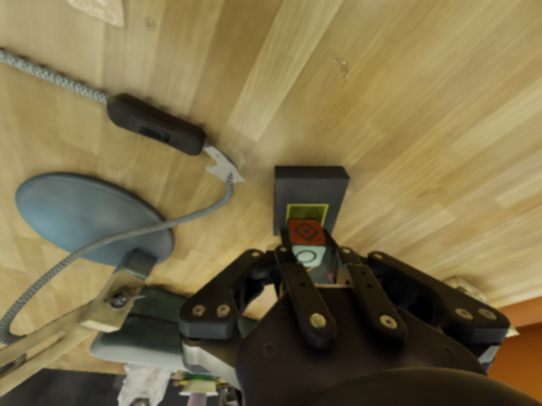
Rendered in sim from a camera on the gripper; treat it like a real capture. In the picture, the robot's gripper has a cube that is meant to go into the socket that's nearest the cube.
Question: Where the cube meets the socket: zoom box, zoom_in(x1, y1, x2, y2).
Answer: zoom_in(250, 180, 360, 290)
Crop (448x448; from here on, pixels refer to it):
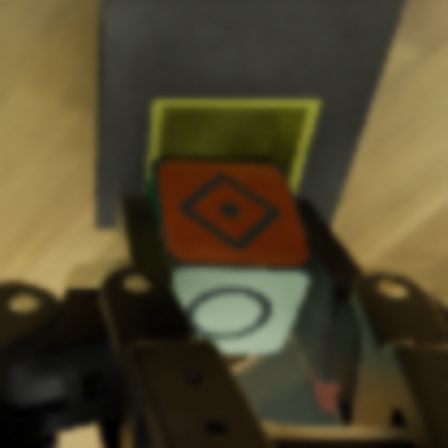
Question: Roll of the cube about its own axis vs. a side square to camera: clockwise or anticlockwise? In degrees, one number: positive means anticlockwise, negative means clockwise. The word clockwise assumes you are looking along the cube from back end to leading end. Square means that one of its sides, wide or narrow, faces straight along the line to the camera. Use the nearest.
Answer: -18
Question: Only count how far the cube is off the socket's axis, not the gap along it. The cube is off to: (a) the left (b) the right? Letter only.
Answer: a
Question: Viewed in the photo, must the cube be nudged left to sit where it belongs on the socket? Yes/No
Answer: No
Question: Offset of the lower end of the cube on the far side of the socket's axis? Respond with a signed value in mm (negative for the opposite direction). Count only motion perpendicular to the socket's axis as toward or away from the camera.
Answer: 6
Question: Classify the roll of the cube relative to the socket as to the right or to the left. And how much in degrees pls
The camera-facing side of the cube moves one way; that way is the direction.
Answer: right, 4 degrees
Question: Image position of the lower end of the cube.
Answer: (206, 206)
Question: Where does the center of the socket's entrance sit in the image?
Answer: (226, 159)
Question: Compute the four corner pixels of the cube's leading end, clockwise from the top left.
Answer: (152, 157), (283, 163), (255, 249), (136, 245)
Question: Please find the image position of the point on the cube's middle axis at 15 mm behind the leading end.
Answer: (216, 257)
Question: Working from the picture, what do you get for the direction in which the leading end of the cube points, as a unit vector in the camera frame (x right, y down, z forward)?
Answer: [-0.02, -0.62, 0.78]
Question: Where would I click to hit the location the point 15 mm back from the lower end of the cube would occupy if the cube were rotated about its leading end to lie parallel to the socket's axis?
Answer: (215, 258)
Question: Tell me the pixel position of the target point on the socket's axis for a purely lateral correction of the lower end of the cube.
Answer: (231, 184)
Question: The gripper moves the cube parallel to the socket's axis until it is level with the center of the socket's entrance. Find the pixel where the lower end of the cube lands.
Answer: (202, 180)
